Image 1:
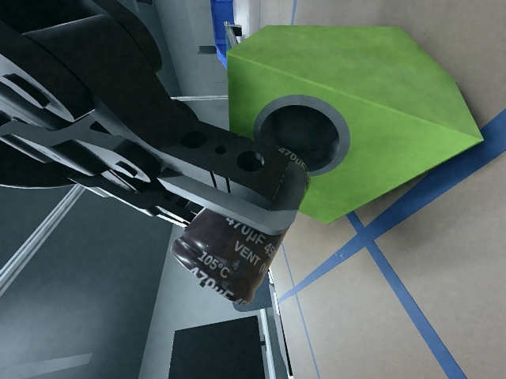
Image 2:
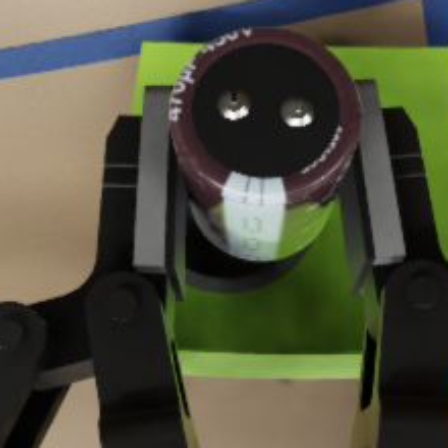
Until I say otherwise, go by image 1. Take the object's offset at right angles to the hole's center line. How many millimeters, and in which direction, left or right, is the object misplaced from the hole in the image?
2 mm, left
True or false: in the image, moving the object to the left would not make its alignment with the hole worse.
False
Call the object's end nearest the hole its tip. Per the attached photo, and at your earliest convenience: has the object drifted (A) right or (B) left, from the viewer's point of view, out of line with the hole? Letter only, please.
B
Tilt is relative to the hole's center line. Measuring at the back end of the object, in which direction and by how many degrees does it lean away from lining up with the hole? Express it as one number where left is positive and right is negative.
+7°
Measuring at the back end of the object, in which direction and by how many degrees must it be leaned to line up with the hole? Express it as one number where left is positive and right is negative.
-7°
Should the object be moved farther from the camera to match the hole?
No
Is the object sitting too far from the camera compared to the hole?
Yes
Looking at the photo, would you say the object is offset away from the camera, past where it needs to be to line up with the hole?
Yes
